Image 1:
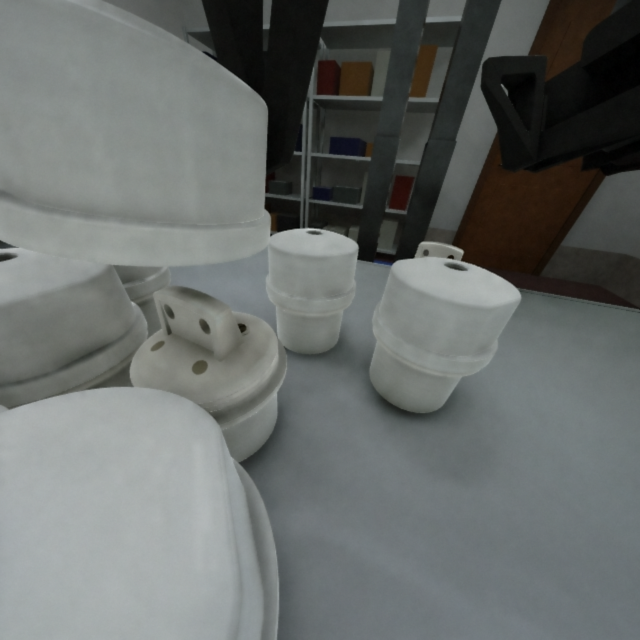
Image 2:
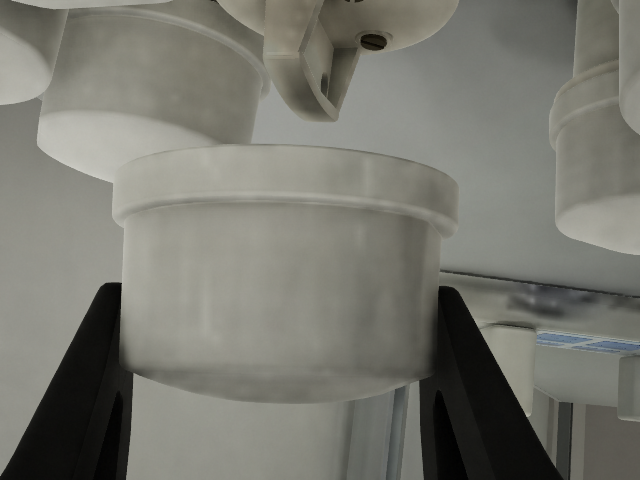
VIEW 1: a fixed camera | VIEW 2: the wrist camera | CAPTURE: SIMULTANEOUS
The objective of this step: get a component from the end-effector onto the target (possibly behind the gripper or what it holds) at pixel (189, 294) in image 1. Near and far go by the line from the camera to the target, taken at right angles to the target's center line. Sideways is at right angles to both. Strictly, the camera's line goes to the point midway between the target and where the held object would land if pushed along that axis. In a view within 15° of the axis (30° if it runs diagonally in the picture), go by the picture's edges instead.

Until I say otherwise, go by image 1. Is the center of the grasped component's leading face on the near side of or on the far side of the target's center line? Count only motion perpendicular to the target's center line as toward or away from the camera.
far side
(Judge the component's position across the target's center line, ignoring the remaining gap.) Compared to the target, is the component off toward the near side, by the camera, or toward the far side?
Toward the far side, 5.5 mm.
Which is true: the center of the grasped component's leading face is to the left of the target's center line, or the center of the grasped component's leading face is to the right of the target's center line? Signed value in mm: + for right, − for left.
-1.6
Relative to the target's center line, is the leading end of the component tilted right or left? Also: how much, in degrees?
left, 6.4°
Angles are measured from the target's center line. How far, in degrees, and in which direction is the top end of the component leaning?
6.4° to the right
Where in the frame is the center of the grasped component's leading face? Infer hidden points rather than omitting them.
[162, 224]
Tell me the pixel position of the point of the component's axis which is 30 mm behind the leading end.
[129, 37]
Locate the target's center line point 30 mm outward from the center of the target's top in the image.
[150, 156]
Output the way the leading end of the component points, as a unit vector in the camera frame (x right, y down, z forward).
[-0.20, 0.82, 0.54]
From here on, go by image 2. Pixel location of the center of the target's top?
[302, 103]
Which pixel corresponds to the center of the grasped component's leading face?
[288, 189]
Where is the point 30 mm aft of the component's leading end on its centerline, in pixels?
[280, 393]
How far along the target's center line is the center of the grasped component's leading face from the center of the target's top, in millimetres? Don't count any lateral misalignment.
16.5 mm
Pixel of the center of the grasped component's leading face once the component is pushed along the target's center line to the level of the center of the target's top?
[301, 88]
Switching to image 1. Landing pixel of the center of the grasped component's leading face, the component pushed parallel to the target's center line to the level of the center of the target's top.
[180, 286]
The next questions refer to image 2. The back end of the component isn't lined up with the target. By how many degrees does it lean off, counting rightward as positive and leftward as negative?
+5.5°
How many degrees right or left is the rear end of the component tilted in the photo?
5.5° right.
